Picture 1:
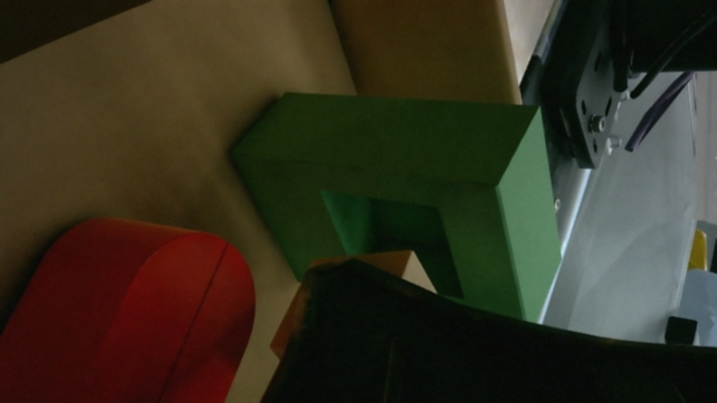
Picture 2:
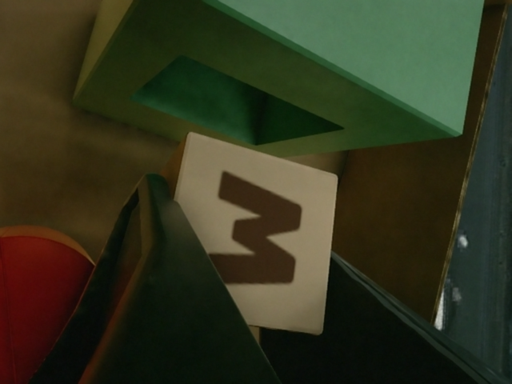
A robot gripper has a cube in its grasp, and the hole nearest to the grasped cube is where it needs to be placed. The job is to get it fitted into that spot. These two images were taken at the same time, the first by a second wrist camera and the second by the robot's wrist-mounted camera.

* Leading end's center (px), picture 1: [384, 291]
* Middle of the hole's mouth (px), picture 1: [392, 245]
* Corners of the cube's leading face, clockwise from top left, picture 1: [312, 257], [413, 248], [457, 326], [360, 328]
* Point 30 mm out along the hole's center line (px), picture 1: [340, 329]
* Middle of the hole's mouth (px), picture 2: [228, 112]
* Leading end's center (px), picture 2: [239, 173]
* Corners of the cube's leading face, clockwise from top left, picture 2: [187, 128], [340, 174], [273, 202], [158, 173]
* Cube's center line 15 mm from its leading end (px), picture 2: [228, 242]
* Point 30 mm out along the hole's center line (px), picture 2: [195, 248]
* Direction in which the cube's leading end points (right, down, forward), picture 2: [0.15, -0.95, 0.27]
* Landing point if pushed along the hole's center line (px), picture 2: [252, 118]
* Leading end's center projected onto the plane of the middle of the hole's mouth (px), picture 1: [404, 258]

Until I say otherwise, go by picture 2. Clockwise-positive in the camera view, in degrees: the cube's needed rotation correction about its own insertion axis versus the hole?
10°

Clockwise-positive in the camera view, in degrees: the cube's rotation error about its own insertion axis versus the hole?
-10°

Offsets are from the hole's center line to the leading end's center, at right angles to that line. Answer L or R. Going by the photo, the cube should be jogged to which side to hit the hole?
L

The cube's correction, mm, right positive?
-5.3 mm

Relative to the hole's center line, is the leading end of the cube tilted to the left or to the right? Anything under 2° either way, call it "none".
Left

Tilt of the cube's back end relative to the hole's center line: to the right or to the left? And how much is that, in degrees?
3° right

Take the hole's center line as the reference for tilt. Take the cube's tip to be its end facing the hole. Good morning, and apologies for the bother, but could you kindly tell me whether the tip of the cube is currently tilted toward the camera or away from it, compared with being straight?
Away
